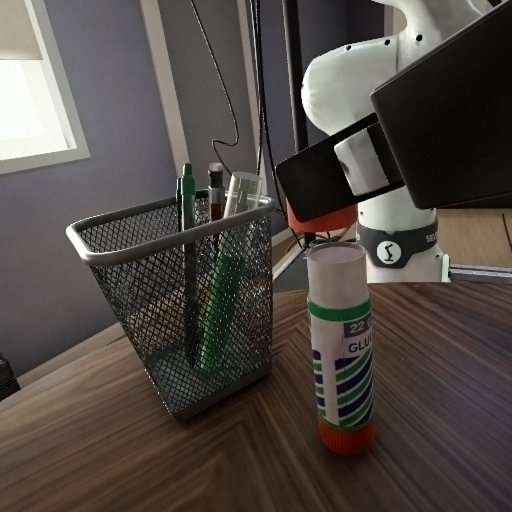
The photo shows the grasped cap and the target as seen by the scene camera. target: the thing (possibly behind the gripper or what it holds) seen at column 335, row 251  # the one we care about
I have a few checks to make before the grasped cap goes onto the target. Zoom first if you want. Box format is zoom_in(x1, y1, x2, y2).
zoom_in(250, 180, 390, 320)
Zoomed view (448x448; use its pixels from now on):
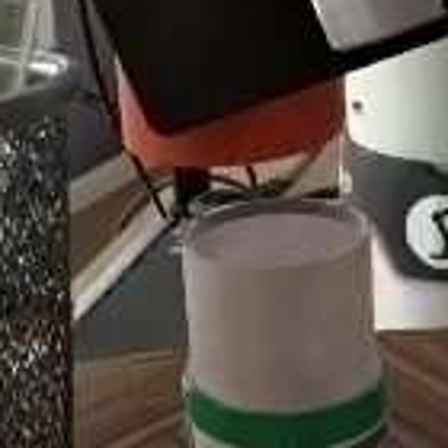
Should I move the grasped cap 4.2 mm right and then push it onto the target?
Yes. It's already straight, so go ahead.
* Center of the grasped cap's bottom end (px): [232, 133]
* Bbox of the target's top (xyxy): [181, 197, 371, 267]
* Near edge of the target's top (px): [278, 267]
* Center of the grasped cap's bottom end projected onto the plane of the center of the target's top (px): [239, 231]
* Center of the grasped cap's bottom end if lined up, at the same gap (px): [268, 130]
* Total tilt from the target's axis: 0°
